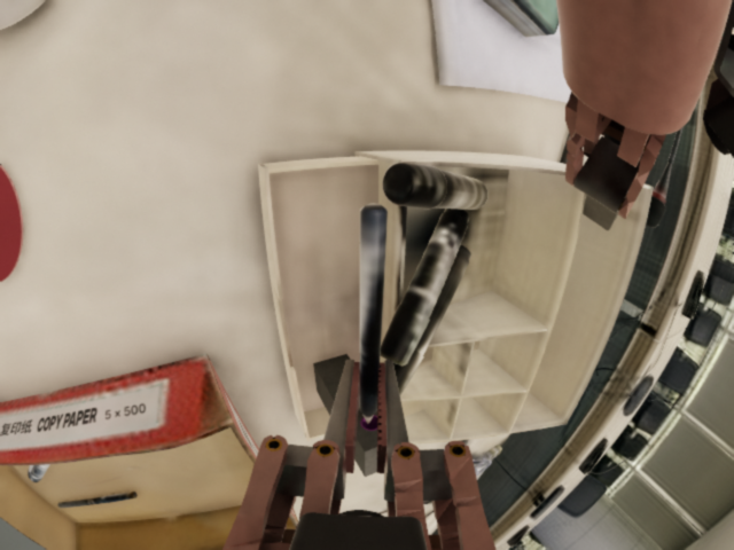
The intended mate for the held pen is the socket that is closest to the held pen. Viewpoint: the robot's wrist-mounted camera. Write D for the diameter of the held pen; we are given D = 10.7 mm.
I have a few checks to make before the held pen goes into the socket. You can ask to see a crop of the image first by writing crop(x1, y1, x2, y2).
crop(310, 350, 430, 470)
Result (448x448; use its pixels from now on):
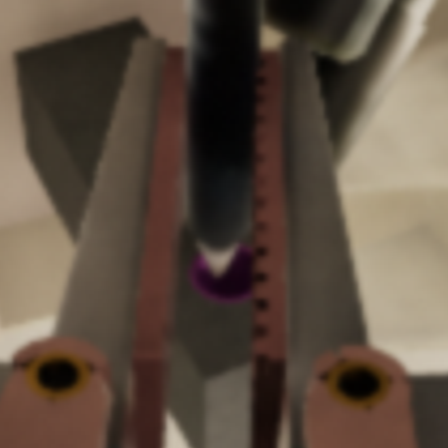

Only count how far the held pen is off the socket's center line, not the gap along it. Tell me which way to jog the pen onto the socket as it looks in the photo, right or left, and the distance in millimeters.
Right, 1.9 millimeters

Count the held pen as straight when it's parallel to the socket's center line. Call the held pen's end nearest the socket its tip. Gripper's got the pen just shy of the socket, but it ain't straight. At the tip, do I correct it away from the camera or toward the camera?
Toward

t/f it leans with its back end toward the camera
true
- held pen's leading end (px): (217, 273)
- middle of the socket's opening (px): (228, 272)
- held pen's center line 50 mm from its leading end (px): (222, 99)
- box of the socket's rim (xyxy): [194, 246, 262, 298]
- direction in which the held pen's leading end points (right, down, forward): [-0.01, 0.82, 0.57]
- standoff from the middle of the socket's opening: 0.3 mm
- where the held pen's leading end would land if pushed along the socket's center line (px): (217, 274)
